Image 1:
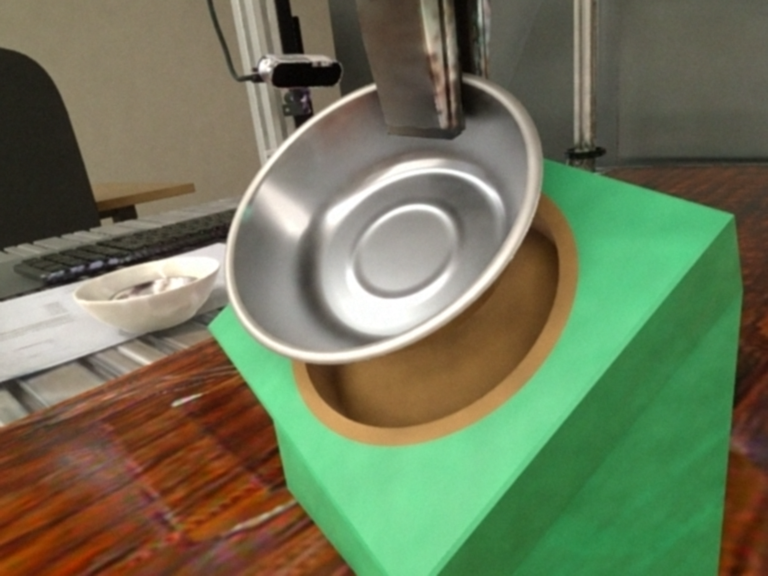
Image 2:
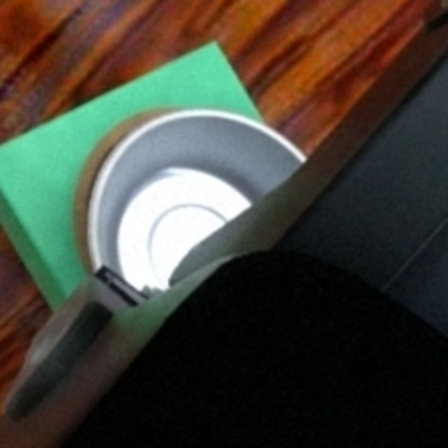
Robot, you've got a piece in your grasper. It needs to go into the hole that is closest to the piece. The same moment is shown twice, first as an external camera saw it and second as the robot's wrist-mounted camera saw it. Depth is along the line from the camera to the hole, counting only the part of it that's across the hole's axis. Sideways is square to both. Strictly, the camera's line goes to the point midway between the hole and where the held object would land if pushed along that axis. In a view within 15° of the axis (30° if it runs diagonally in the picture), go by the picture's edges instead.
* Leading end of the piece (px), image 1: [404, 251]
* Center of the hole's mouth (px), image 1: [417, 292]
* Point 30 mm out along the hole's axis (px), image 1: [349, 213]
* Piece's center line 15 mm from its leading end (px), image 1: [377, 216]
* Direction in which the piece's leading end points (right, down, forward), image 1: [0.43, 0.48, 0.77]
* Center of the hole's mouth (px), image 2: [189, 220]
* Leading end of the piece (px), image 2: [195, 253]
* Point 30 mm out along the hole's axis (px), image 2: [241, 201]
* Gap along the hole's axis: 4 mm
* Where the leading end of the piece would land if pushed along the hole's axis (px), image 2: [189, 254]
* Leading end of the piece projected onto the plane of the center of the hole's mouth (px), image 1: [412, 260]
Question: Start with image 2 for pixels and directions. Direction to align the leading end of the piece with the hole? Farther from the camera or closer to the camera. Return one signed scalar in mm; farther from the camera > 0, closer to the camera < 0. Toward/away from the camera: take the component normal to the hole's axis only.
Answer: 4
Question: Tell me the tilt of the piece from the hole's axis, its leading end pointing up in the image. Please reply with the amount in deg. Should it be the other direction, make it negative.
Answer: -7.3
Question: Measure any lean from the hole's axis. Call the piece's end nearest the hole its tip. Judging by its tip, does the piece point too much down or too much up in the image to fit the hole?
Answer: down
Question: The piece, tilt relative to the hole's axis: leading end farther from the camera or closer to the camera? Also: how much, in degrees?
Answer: 1.3° farther
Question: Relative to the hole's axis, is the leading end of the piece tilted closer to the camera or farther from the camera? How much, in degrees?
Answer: 1.3° farther
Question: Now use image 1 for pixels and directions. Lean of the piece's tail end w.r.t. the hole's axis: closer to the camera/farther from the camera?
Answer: Closer
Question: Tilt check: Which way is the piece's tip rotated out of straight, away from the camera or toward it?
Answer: The tip is rotated 7.4° away from the camera.
